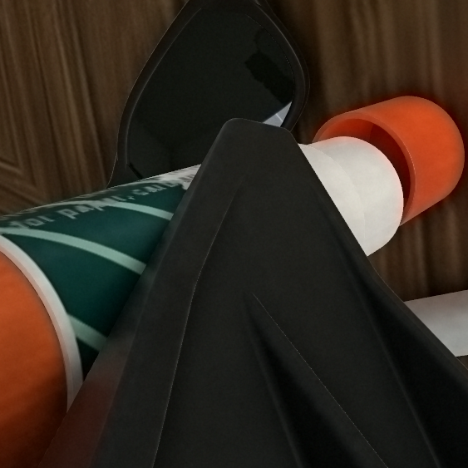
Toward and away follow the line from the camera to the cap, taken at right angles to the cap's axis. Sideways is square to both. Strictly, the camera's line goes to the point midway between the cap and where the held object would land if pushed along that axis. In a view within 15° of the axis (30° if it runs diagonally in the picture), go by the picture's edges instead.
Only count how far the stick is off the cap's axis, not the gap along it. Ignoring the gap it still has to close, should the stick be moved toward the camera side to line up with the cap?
No
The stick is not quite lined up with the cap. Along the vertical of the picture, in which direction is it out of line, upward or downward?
Downward
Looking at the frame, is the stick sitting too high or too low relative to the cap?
Too low
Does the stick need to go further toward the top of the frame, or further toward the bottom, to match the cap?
Further toward the top
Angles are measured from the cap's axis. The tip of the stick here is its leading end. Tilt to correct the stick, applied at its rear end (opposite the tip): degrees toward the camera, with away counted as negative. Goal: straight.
-7°
